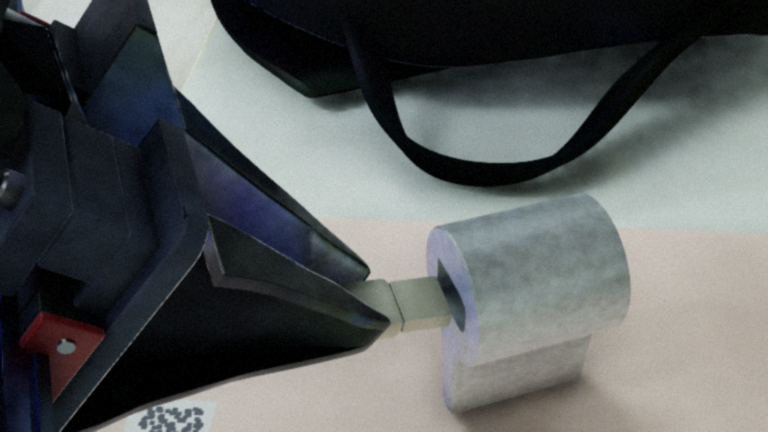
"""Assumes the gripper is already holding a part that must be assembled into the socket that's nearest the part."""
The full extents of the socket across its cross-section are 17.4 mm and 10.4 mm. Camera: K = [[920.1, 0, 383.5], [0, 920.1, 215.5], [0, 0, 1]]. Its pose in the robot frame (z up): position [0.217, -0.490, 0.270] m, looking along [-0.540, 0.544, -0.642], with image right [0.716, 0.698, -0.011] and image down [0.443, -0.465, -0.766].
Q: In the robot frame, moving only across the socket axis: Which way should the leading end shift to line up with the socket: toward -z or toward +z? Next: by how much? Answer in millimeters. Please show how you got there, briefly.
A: Move toward the bottom of the picture ≈ -0.4 mm, along [0.66, -0.34, -0.68]
Move away from the viewer ≈ 0.8 mm, along [-0.60, 0.31, -0.74]
z: -0.4 × -0.68 + 0.8 × -0.74 = -0.3 mm
Final answer: 0.3 mm -z

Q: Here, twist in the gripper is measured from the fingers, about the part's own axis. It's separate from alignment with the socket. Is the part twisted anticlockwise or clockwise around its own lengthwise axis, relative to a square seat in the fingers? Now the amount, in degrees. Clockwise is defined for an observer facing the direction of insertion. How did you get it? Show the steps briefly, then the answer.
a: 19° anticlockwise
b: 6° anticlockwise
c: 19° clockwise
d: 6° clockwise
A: Across its leading end, its midline runs from (434, 281) to (451, 320)
Square in the fingers, that would run from (433, 283) to (452, 318)
So it's rolled about 6° clockwise
Final answer: d

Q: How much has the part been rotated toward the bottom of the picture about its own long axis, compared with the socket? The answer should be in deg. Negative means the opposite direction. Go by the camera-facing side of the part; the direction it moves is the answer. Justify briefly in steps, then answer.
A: Across its leading end, its midline runs from (434, 281) to (451, 320)
Matched to the socket, that would run from (433, 283) to (452, 318)
So it's rolled about 8° toward the bottom of the picture
Final answer: 8

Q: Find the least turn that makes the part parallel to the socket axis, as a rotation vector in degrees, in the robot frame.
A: [8, -4, 0]

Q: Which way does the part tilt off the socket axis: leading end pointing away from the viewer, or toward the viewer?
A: away

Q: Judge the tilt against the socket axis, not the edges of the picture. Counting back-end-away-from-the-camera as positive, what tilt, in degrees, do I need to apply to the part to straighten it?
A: 6 degrees

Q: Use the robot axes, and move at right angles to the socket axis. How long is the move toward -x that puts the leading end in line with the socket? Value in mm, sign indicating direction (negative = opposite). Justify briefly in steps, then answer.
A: Move toward the bottom of the picture ≈ -0.4 mm, along [0.66, -0.34, -0.68]
Move away from the viewer ≈ 0.8 mm, along [-0.60, 0.31, -0.74]
x: -0.4 × 0.66 + 0.8 × -0.6 = -0.7 mm
Final answer: 0.7

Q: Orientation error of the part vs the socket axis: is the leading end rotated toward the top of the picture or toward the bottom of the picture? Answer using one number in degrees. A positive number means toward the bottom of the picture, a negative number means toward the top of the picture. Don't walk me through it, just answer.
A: 6

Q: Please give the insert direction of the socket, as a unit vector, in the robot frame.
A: [0.46, 0.89, 0.00]

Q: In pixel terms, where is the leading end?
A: (442, 300)

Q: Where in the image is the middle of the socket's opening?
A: (450, 296)

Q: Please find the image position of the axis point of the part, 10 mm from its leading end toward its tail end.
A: (402, 306)

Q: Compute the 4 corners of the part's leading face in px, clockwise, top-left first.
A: (436, 274), (454, 314), (449, 326), (432, 287)

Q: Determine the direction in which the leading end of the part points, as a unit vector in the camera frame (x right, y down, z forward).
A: [0.94, -0.10, 0.33]

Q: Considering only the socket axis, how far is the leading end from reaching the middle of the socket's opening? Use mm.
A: 2.3 mm

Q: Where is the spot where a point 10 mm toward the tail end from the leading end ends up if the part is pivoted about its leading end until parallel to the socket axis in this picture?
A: (402, 310)

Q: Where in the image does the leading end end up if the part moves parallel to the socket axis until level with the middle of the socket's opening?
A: (452, 298)
